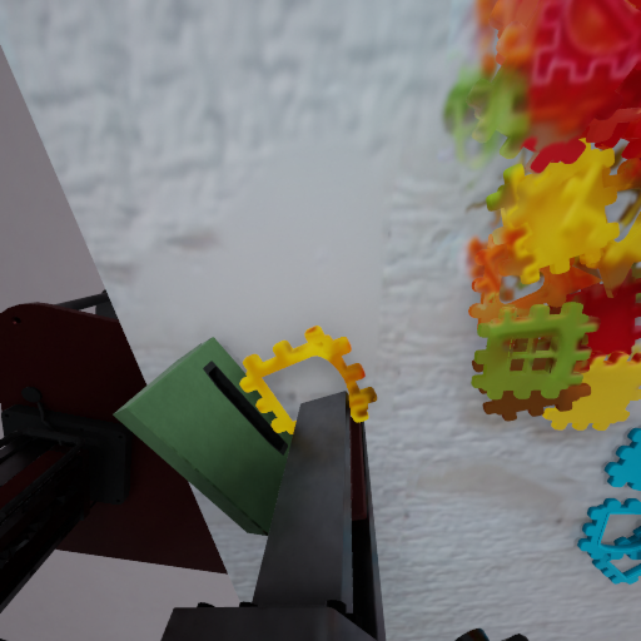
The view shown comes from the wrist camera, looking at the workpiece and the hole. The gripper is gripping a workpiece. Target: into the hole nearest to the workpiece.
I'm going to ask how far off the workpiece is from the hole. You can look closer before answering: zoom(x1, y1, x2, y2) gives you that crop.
zoom(160, 280, 380, 500)
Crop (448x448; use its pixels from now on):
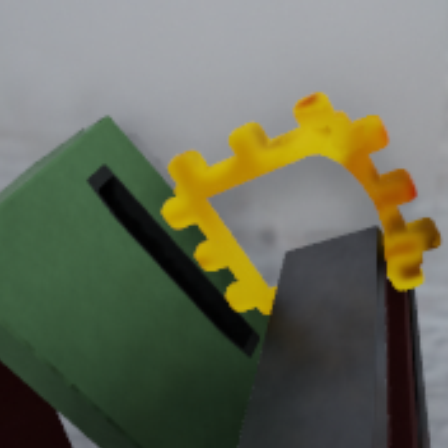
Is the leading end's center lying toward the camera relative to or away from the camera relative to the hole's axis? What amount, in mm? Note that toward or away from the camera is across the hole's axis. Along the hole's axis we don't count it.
Toward, 0.3 mm
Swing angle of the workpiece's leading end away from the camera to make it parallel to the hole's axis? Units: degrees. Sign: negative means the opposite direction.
+18
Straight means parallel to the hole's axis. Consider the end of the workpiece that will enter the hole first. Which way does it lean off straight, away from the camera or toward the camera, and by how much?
Toward the camera, 18°
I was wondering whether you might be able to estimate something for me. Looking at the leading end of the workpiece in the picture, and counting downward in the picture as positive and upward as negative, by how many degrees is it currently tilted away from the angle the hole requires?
+5°
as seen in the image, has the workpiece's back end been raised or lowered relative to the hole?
it's been raised.
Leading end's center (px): [200, 260]
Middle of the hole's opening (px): [179, 267]
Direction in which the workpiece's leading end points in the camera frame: [-0.89, 0.40, 0.23]
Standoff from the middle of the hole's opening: 8.5 mm
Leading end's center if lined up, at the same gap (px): [201, 261]
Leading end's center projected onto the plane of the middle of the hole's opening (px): [178, 266]
